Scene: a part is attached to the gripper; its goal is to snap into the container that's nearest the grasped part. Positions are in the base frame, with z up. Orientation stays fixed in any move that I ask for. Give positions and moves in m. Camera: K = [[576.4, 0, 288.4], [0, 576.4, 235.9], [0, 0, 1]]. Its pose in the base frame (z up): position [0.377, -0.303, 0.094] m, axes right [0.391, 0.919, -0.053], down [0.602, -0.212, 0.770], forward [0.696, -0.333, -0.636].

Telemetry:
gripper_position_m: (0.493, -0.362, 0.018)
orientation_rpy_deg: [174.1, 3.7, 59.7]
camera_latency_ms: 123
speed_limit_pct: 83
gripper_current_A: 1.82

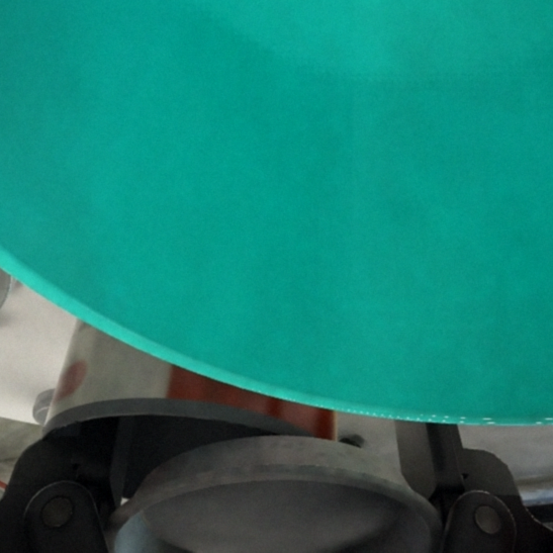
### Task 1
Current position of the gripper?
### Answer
(0.493, -0.362, 0.018)
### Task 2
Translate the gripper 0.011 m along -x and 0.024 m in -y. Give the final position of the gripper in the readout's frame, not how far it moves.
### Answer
(0.482, -0.386, 0.018)
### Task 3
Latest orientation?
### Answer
[174.1, 3.7, 59.7]
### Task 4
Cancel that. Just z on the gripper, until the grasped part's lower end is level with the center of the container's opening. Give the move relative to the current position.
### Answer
(0.000, 0.000, -0.006)
